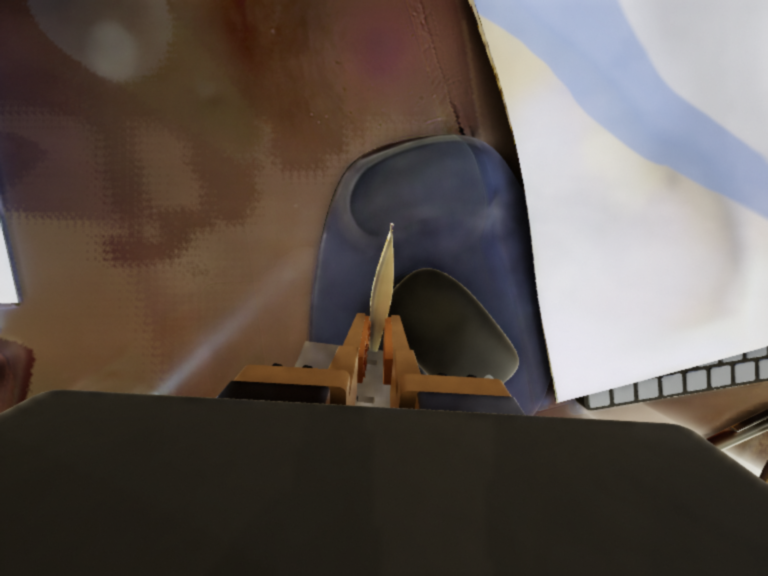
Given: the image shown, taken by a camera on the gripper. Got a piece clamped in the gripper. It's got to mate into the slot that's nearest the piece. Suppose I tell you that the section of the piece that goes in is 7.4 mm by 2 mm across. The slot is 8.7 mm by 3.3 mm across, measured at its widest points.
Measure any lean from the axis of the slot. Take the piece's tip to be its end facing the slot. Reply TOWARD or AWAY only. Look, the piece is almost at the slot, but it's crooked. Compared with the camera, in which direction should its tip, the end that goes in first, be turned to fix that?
AWAY

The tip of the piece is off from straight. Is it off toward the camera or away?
toward
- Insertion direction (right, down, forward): [-0.13, 0.81, 0.57]
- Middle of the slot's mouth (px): (370, 362)
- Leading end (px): (373, 350)
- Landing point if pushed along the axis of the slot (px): (371, 362)
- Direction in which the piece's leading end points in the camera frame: [-0.13, 0.86, 0.49]

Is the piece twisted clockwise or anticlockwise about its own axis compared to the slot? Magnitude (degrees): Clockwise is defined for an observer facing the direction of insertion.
Anticlockwise, 7 degrees
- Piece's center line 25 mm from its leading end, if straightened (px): (378, 315)
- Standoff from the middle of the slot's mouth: 9.6 mm
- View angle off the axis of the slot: 38 degrees
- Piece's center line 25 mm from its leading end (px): (379, 312)
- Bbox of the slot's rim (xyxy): [362, 358, 378, 365]
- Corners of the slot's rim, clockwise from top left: (362, 358), (378, 360), (377, 365), (362, 363)

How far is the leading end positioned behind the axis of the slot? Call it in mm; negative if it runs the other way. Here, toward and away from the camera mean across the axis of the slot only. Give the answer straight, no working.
0.1
